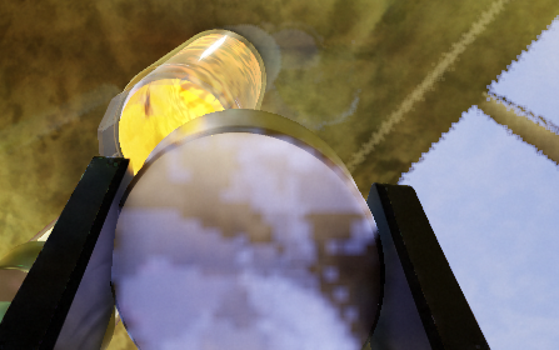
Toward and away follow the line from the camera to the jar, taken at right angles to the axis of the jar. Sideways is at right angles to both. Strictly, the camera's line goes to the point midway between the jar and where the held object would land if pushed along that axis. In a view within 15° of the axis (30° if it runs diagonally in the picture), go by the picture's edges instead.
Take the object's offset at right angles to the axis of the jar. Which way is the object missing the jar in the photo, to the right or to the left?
It's missing it to the right.

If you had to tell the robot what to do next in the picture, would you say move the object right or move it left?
I'd say move it left.

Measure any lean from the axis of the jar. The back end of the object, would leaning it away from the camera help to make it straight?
Yes

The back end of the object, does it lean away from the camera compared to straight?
No

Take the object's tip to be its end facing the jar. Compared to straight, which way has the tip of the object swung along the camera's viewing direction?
Away from the camera
